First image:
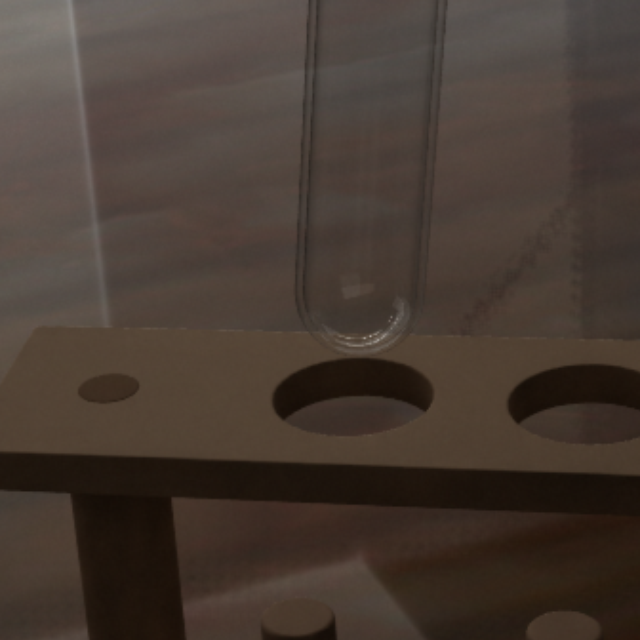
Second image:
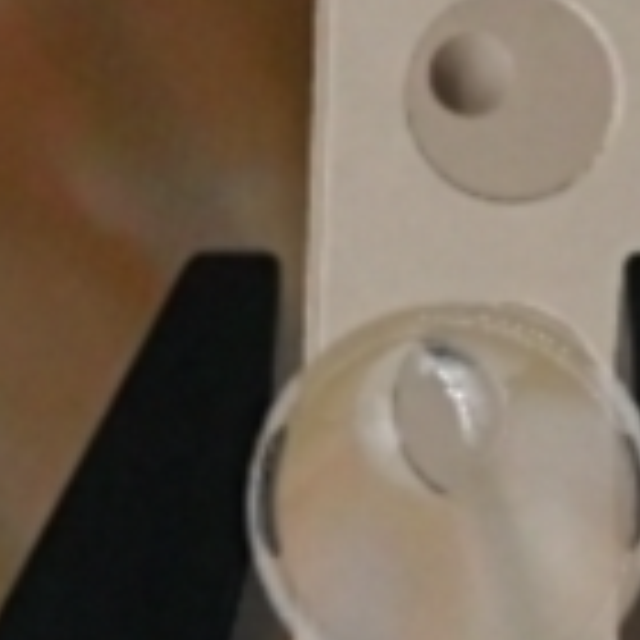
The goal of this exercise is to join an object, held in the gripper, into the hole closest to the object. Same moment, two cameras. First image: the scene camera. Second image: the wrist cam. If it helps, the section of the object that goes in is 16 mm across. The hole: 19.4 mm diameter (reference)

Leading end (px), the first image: [356, 350]
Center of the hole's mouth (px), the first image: [353, 395]
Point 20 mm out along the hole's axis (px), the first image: [344, 246]
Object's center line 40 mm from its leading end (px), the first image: [375, 42]
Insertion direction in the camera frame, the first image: [0.07, 0.89, 0.45]
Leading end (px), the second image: [431, 414]
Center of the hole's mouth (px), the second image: [501, 407]
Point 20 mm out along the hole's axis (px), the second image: [515, 436]
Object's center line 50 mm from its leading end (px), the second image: [435, 427]
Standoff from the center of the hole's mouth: 3 mm
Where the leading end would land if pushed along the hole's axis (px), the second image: [430, 410]
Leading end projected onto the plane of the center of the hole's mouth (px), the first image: [357, 370]
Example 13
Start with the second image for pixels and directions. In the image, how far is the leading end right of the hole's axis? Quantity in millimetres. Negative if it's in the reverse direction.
-7
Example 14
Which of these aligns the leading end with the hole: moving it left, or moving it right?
Right
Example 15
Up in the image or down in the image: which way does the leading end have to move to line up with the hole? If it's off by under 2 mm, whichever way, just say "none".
none
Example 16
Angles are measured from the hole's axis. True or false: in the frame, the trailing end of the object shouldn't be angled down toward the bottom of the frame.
False
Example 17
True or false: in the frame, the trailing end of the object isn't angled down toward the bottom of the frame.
True
